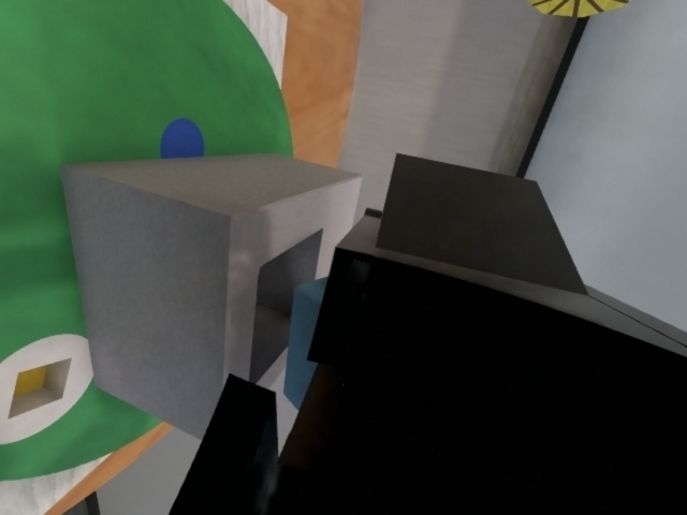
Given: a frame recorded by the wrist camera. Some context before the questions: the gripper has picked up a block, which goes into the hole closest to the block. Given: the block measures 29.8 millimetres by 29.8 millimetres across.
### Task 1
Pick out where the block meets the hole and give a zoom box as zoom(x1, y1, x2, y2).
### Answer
zoom(180, 170, 520, 510)
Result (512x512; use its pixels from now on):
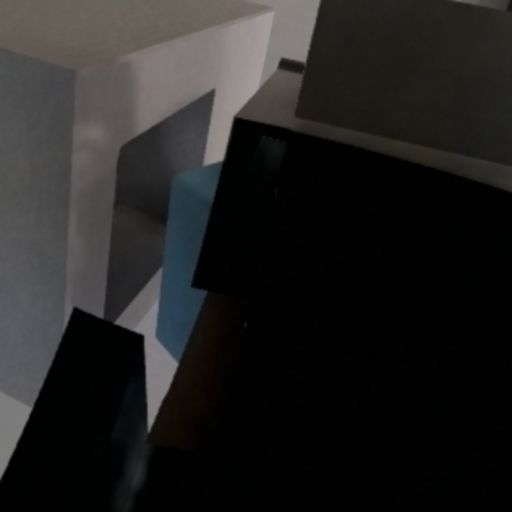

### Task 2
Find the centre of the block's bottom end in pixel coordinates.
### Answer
[236, 228]

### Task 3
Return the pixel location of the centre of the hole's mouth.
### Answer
[164, 199]

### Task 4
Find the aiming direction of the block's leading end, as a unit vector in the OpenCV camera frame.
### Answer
[-0.69, -0.41, 0.60]

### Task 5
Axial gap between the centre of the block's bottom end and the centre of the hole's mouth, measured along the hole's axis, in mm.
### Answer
11.7 mm

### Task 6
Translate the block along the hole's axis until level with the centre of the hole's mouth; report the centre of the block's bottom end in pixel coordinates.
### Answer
[171, 204]

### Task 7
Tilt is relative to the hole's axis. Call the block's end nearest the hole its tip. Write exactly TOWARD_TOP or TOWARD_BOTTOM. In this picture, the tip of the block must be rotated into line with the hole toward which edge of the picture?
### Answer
TOWARD_BOTTOM

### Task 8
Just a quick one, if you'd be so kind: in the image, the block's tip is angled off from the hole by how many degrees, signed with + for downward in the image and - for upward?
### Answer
-15°

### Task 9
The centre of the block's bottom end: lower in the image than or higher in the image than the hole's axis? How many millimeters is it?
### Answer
Lower, 0.4 mm

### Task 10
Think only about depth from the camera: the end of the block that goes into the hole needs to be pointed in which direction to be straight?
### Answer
Toward the camera

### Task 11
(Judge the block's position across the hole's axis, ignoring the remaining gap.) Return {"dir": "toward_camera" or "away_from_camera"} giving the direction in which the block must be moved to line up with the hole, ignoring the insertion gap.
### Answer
{"dir": "toward_camera"}

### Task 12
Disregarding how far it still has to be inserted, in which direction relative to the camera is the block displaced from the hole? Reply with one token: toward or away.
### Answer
away

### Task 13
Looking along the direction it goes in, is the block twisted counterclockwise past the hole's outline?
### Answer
Yes.

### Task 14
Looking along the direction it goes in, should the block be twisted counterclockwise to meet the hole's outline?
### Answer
No.
